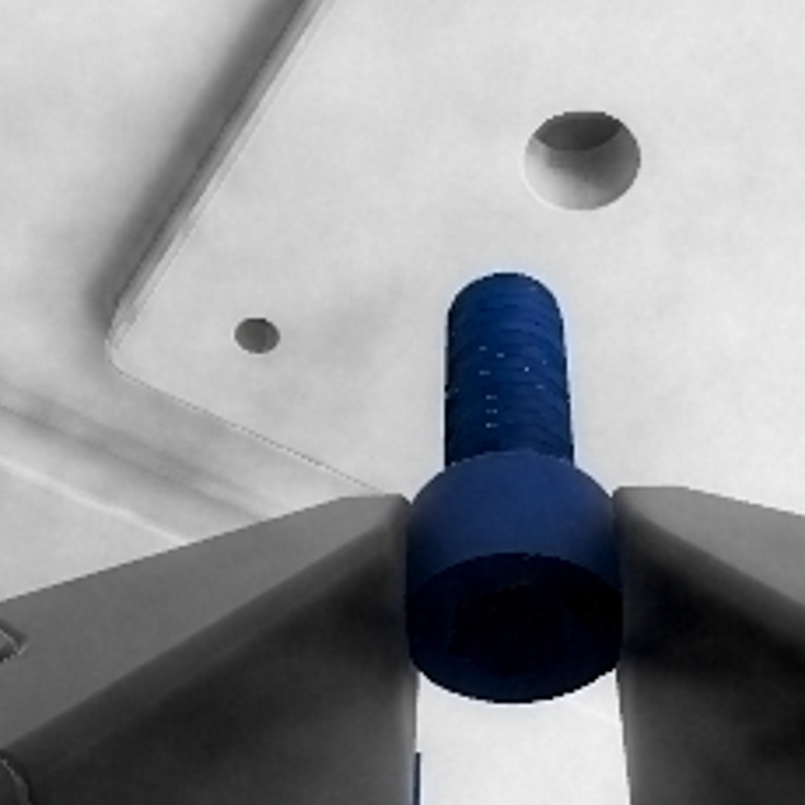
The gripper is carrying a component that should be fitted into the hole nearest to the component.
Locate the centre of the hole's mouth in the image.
(580, 163)
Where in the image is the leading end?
(505, 320)
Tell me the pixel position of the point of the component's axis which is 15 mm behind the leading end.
(509, 468)
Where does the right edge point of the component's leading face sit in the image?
(563, 316)
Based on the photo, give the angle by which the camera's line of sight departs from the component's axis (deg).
37
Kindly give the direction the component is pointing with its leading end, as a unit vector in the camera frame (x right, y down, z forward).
[0.00, -0.62, 0.79]
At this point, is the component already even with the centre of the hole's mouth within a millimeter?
No
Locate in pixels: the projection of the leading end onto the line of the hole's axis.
(594, 293)
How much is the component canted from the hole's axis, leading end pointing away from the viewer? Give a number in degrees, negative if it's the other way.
0
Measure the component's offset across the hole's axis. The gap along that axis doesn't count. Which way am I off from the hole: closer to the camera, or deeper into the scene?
Deeper into the scene.
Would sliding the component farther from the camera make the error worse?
Yes
